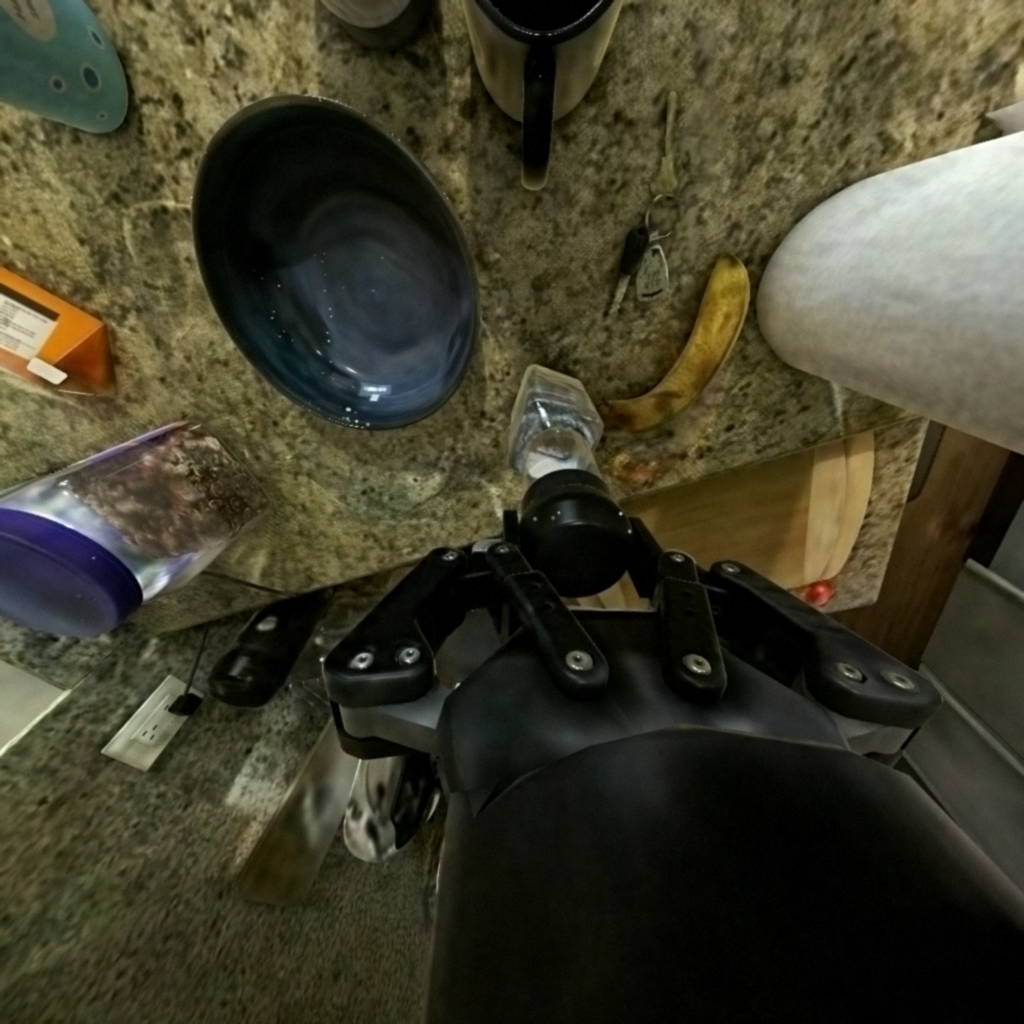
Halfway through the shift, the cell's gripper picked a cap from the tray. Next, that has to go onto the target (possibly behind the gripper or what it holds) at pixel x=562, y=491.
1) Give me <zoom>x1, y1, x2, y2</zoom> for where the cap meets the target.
<zoom>460, 430, 650, 620</zoom>
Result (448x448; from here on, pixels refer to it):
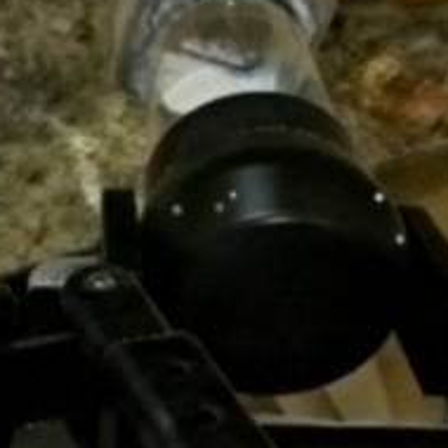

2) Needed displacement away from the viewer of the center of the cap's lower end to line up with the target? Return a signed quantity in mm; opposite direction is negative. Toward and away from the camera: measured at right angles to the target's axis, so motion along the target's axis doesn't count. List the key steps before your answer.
Leading end at (251, 185), target at (241, 146)
Gap along the axis ≈ 12.5 mm
Pushed straight on, it lands at (245, 156)
Its miss has a component of 10.8 px away from the viewer
Scale that way ≈ 3.62 px/mm
Offset = 10.8 / 3.62 = 3.0 mm
So: -3.0

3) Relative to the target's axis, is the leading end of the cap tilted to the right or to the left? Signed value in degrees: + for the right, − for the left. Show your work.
Leading end at (251, 185)
30 mm back along its center line: (268, 274)
If it were straight, that would be at (267, 273)
The difference has a component of 1.1 px to the right
At about 5.27 px/mm, that's 1.1 / 5.27 = 0.2 mm
Its back end leans asin(0.2 / 30) = 0° that way
So: 0
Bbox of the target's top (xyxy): [151, 64, 333, 219]
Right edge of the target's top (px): (334, 128)
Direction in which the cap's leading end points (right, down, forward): [0.02, -0.58, 0.82]
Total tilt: 1°
